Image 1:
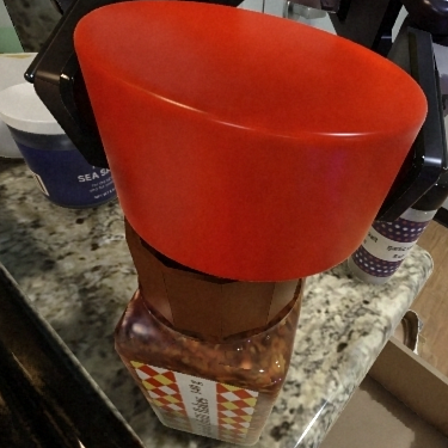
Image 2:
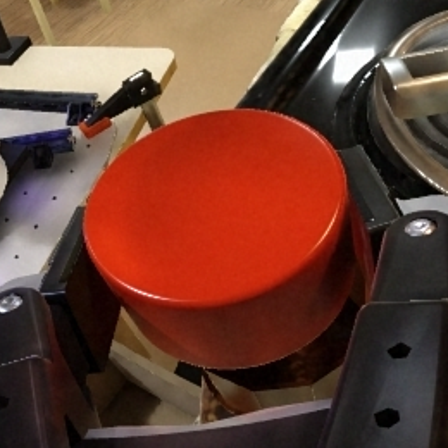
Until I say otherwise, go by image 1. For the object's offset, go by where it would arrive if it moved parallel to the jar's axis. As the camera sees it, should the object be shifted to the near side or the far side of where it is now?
the far side
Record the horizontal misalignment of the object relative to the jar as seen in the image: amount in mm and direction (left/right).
7 mm right
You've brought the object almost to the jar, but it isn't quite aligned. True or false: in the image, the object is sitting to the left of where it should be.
False
